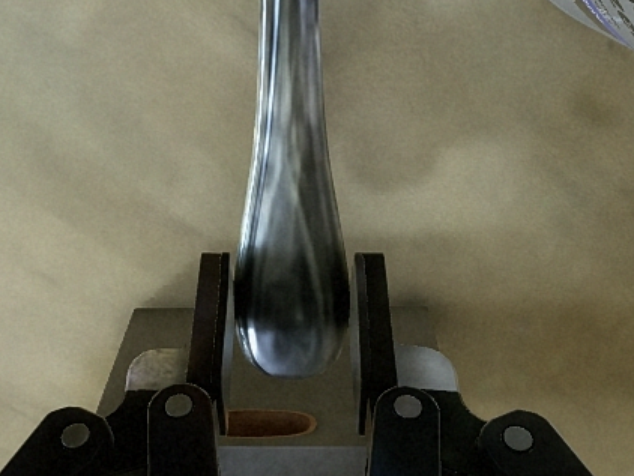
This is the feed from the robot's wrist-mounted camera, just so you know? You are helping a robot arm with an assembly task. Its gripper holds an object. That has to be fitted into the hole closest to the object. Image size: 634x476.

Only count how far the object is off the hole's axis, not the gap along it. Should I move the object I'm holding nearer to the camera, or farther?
I should move it farther.

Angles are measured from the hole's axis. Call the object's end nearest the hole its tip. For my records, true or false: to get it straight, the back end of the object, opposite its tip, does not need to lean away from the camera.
True

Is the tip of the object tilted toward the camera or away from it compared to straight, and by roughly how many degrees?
Toward the camera, 7°

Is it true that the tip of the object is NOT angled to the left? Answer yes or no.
no

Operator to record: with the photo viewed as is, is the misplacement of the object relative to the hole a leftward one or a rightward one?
Rightward
